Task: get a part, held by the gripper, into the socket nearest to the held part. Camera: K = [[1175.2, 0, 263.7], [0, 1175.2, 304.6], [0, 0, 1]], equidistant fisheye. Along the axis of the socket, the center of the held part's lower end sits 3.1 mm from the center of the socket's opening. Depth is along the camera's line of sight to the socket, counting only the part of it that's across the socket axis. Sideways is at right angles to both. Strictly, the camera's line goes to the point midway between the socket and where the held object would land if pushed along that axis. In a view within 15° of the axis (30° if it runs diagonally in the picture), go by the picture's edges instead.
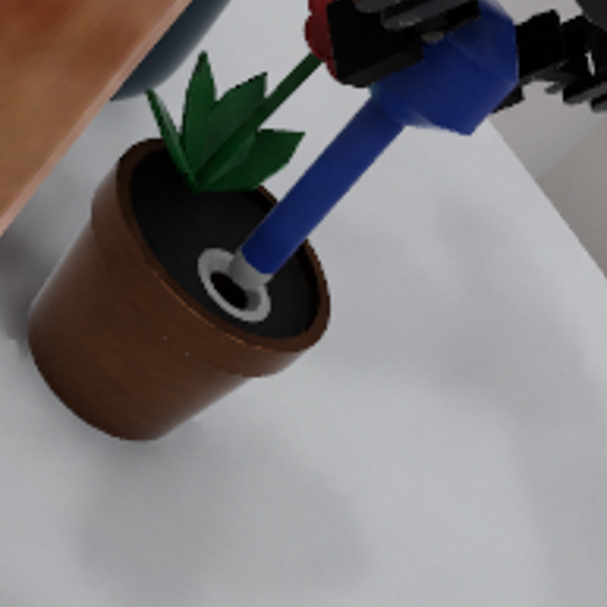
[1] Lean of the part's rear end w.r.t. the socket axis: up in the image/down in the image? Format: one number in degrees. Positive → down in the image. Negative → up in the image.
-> -4

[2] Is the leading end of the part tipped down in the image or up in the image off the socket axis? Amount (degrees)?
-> down, 4°
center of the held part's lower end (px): (241, 277)
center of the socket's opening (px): (234, 284)
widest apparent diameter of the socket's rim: 62 px
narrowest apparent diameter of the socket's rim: 33 px
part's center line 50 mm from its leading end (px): (369, 131)
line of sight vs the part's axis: 60°
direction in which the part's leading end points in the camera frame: [-0.58, 0.64, 0.50]
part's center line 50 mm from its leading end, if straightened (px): (380, 145)
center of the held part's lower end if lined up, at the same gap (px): (242, 277)
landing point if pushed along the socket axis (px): (234, 285)
